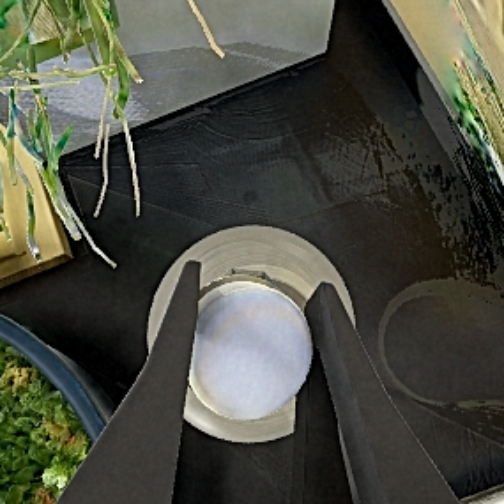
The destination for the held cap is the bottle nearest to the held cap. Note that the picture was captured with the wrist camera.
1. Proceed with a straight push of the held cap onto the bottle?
No. Tilt the held cap's top 12.6° left and 11.2° up in the image, pivoting on its lower end. Move the held cap 9 mm up in the image. Then push it straight on.
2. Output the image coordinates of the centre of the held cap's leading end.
(238, 339)
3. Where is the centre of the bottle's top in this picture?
(243, 310)
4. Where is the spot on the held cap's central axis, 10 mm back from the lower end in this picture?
(245, 346)
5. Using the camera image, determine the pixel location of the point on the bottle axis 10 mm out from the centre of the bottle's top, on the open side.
(241, 307)
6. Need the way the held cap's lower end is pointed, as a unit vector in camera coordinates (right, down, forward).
[-0.27, 0.14, 0.95]
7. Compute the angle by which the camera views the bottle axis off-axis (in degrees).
5.4
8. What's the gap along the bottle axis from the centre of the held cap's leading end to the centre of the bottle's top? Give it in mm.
Hard to tell when looking along the axis: probably 3 to 21 mm. A side view would settle it.
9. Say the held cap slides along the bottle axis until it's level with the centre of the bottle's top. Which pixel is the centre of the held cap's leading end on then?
(242, 341)
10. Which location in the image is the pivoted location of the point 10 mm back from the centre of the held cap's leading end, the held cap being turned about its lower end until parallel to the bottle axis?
(236, 337)
